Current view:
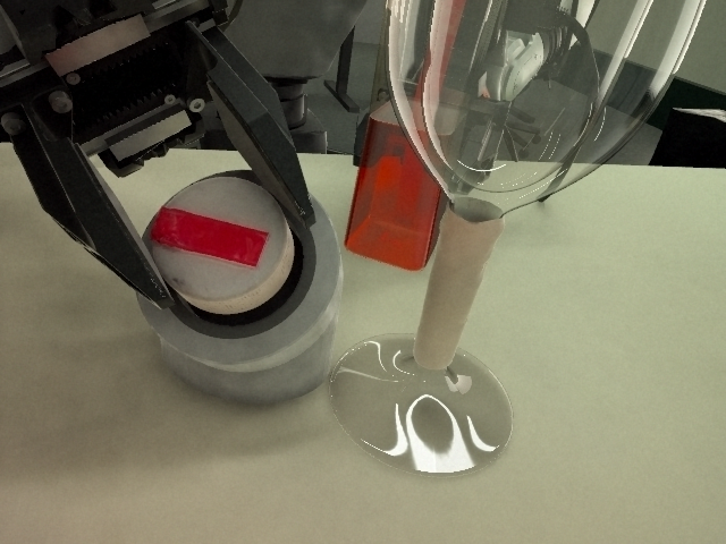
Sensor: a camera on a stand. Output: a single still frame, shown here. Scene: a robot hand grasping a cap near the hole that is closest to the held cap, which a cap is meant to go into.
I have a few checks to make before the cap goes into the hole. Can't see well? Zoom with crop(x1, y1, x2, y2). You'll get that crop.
crop(80, 110, 360, 390)
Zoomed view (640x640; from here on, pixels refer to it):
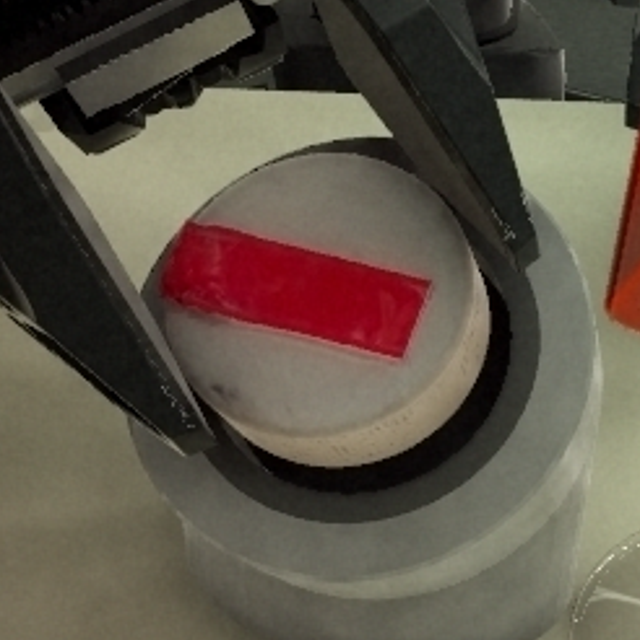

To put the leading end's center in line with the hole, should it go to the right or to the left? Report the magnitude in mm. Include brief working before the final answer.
Leading end at [345, 327], hole at [358, 344]
Gap along the axis ≈ 2.7 mm
Pushed straight in, it lands at [350, 333]
Its miss has a component of 8.2 px to the left
Scale that way ≈ 7.23 px/mm
Offset = 8.2 / 7.23 = 1.1 mm
Answer: Right, 1.1 mm

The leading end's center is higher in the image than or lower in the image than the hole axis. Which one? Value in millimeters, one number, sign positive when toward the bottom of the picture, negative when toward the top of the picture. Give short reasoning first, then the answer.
Leading end at [345, 327], hole at [358, 344]
Gap along the axis ≈ 2.7 mm
Pushed straight in, it lands at [350, 333]
Its miss has a component of 10.2 px toward the top of the picture
Scale that way ≈ 6.84 px/mm
Offset = 10.2 / 6.84 = 1.5 mm
Answer: -1.5

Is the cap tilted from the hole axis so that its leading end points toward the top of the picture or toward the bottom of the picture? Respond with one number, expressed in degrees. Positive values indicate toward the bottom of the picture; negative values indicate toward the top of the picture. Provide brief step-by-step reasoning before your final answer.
Leading end at [345, 327]
10 mm back along its center line: [327, 300]
If it were straight, that would be at [325, 300]
The difference has a component of 0.0 px toward the bottom of the picture
At about 7.3 px/mm, that's 0.0 / 7.3 = 0.0 mm
Its rear end leans asin(0.0 / 10) = 0° that way
Answer: 0

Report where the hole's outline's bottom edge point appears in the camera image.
[346, 494]

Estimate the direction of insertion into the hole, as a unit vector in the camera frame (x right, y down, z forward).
[0.02, 0.31, 0.95]

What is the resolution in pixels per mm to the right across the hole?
7.2

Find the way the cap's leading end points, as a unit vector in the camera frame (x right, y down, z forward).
[-0.01, 0.31, 0.95]
